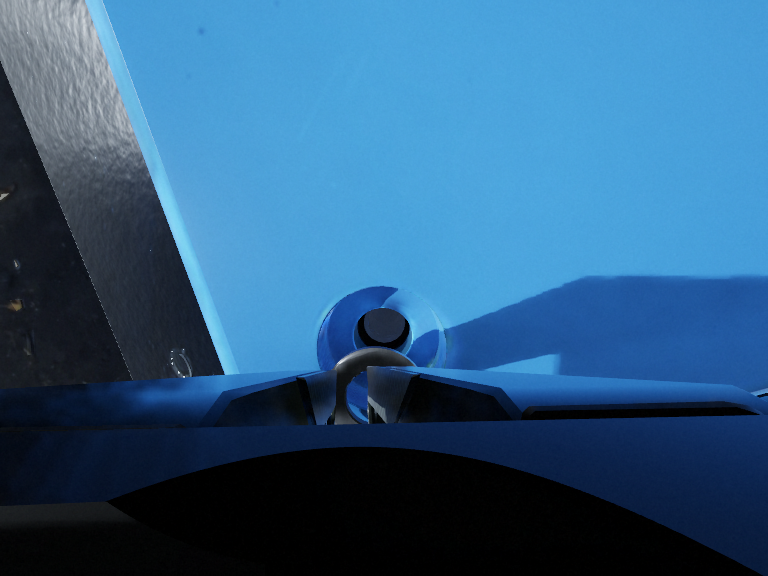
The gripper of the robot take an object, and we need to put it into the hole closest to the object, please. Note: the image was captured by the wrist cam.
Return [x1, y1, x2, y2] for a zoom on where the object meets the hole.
[230, 230, 560, 560]
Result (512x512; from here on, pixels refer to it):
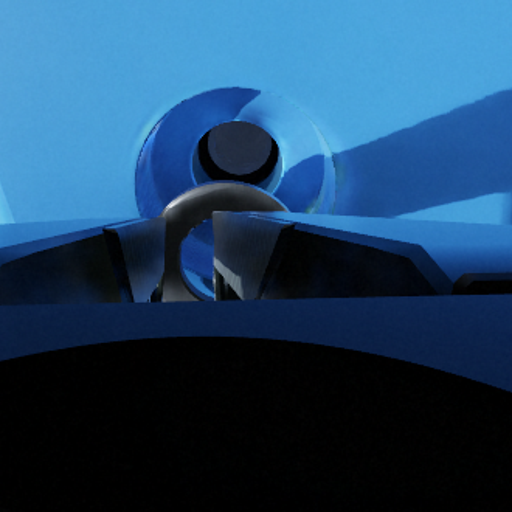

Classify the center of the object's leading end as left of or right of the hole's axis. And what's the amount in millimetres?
left, 0.7 mm

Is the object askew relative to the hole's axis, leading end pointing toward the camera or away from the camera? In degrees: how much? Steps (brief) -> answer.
If it were straight, the object would be seen about 25° from end-on
It's seen about 26° from end-on
Its back end leans 26 - 25 = 1° away from the camera, so its leading end points toward the camera
Answer: toward, 1°

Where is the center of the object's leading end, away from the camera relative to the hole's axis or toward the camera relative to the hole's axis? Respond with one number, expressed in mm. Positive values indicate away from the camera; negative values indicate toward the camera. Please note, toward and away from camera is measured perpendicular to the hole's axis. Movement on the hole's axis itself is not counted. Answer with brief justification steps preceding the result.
Leading end at (226, 256), hole at (235, 187)
Gap along the axis ≈ 6.5 mm
Pushed straight in, it lands at (227, 241)
Its miss has a component of 55.1 px away from the camera
Scale that way ≈ 4.78 px/mm
Offset = 55.1 / 4.78 = 11.5 mm
Answer: 11.5

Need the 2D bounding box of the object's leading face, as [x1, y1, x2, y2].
[148, 179, 305, 329]

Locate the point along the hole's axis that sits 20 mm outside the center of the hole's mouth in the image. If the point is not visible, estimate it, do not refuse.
(232, 226)
